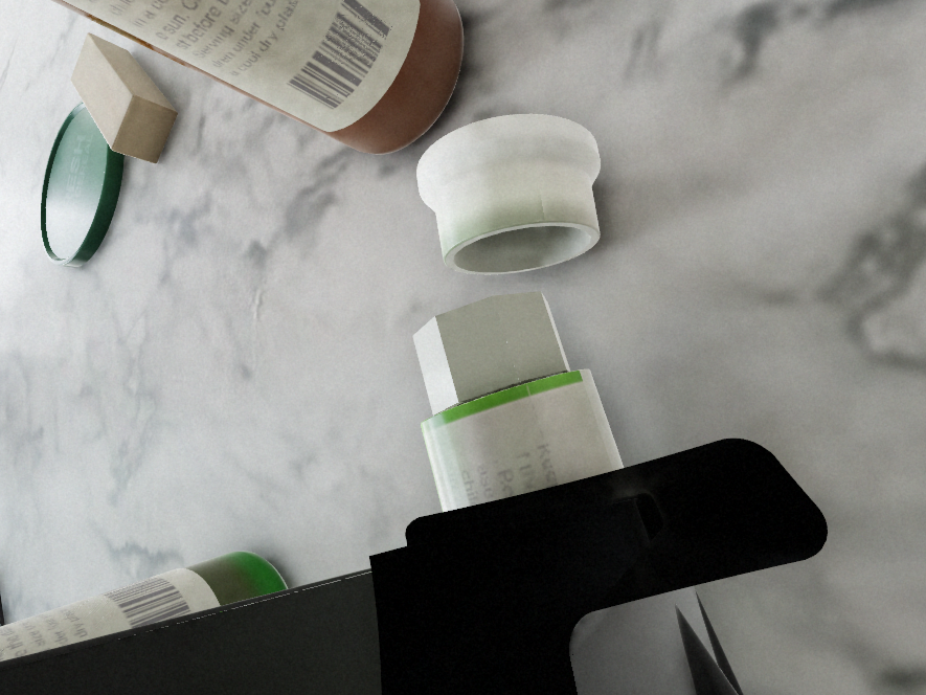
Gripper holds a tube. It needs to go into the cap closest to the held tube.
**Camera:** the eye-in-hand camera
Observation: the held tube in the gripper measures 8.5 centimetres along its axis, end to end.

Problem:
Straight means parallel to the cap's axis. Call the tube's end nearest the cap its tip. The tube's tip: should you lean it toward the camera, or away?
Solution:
toward

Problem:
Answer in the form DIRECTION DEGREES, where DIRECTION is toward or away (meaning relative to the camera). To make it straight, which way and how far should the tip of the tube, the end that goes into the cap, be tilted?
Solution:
toward 4

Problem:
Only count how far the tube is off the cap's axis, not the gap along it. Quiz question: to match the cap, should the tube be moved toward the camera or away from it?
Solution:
Away from it

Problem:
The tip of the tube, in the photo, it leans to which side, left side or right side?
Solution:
left

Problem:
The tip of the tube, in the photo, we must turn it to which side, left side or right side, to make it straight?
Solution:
right

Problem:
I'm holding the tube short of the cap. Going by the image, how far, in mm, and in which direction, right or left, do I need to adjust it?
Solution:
9 mm, right

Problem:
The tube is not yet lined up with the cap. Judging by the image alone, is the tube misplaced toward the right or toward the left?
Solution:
Toward the left

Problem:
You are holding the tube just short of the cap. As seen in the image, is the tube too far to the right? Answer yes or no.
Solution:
No
